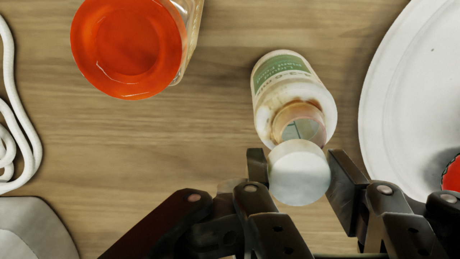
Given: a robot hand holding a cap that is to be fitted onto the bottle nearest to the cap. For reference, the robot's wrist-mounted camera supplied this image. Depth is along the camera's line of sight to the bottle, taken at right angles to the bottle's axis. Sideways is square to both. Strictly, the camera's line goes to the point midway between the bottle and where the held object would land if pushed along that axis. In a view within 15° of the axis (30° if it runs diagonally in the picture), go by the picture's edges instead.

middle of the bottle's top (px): [302, 138]
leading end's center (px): [295, 166]
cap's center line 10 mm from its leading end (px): [299, 178]
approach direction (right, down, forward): [0.01, -0.41, 0.91]
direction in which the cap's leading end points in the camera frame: [-0.01, -0.42, 0.91]
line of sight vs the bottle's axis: 27°
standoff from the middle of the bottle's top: 13.2 mm
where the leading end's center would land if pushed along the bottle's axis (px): [291, 152]

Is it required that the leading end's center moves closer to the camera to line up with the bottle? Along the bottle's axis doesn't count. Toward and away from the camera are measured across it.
yes

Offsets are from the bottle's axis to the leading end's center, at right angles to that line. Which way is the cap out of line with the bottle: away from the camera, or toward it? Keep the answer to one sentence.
It is out of line away from the camera.

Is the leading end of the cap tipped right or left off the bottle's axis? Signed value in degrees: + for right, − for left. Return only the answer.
-1
